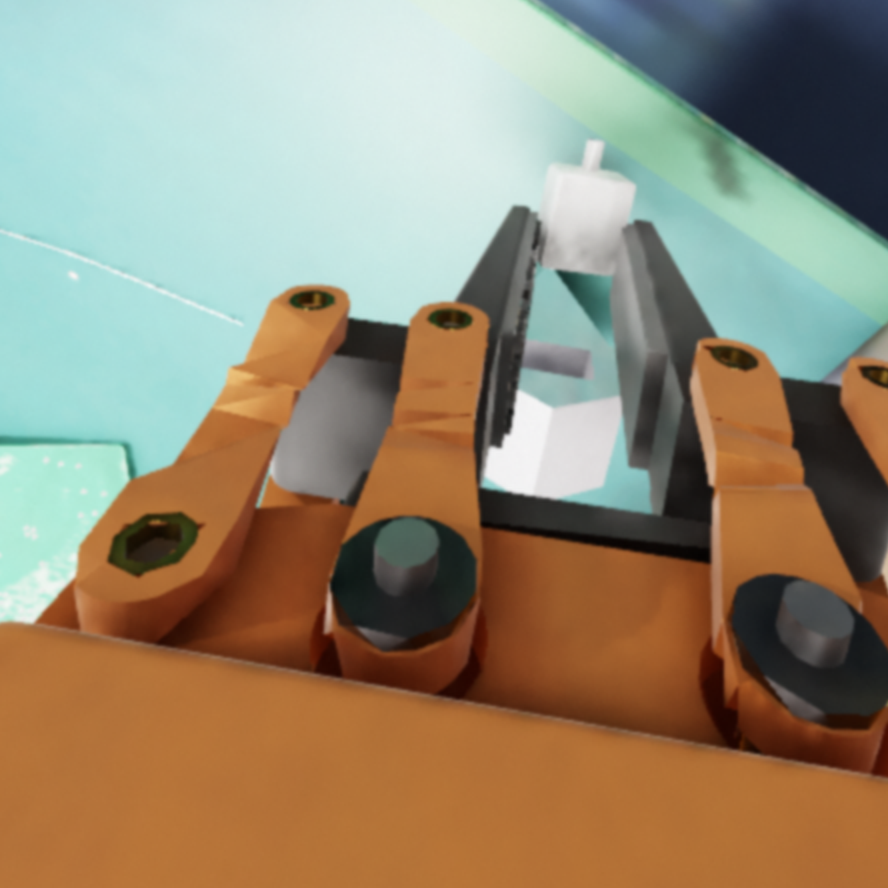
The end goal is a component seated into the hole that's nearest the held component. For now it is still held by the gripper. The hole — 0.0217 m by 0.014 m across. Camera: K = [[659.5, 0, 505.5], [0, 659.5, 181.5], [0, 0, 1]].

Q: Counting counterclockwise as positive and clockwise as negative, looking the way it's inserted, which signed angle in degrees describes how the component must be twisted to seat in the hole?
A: -13°
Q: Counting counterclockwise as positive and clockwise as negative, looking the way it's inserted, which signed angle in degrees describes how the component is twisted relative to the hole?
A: 13°
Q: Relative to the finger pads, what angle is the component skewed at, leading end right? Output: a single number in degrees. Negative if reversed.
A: -6
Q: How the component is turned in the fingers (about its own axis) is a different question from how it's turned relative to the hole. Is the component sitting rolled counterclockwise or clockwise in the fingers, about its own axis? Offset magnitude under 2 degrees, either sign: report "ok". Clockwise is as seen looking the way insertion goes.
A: Counterclockwise
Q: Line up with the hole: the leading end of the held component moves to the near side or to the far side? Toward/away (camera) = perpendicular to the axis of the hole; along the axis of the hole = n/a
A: Far side
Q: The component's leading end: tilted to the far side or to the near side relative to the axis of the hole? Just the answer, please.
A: Near side
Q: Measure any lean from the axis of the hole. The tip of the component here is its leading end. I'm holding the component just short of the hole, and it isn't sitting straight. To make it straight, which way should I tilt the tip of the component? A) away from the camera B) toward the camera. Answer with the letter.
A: A
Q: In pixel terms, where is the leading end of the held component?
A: (571, 264)
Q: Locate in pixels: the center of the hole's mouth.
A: (551, 357)
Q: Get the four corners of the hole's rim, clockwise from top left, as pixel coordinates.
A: (510, 335), (590, 350), (594, 381), (508, 365)
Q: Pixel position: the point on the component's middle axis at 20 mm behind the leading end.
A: (589, 185)
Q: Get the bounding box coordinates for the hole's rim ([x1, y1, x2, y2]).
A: [508, 335, 594, 381]
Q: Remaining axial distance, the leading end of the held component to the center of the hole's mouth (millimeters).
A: 27.6 mm
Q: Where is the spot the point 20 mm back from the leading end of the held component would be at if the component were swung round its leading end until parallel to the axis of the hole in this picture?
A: (588, 186)
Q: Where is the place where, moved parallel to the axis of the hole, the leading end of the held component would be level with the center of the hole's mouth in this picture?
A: (549, 363)
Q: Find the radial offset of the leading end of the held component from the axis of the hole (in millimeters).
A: 3.0 mm
